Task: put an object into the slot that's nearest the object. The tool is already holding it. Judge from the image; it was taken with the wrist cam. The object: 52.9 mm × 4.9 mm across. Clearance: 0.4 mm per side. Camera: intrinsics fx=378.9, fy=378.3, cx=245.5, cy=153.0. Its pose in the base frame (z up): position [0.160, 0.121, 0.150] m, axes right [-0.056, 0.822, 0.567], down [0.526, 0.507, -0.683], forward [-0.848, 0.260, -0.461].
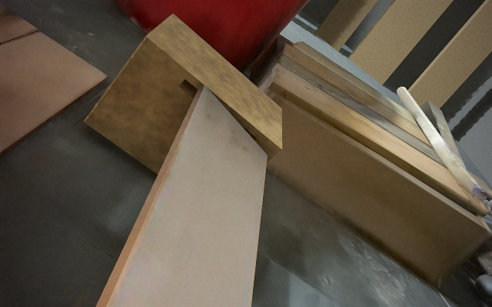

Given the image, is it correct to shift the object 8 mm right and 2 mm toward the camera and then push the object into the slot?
No. That move goes the wrong way. Tilt the object's tail end 3 degrees toward the camera, pivoting on its leading end. Turn it 9 degrees counterclockwise, as seen from its tail end. Move the object 8 mm left and 2 mm toward the camera. Then push it straight in.
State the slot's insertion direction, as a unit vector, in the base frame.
[-1.00, 0.02, 0.00]
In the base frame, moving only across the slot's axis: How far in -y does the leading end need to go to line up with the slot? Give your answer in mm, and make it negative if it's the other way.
8
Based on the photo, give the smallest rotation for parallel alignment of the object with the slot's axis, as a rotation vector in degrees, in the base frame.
[0, -3, -1]
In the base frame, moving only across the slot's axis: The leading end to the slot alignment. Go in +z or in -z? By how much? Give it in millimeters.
-z, 1 mm
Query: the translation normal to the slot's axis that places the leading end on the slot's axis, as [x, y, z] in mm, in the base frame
[-0.2, -8.1, -1.2]
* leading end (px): [234, 123]
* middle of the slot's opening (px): [221, 115]
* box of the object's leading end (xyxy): [197, 84, 267, 158]
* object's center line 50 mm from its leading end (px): [220, 180]
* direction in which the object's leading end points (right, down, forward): [0.10, -0.56, 0.82]
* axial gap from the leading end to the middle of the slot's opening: 3 mm
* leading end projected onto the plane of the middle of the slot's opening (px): [234, 121]
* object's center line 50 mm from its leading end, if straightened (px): [222, 175]
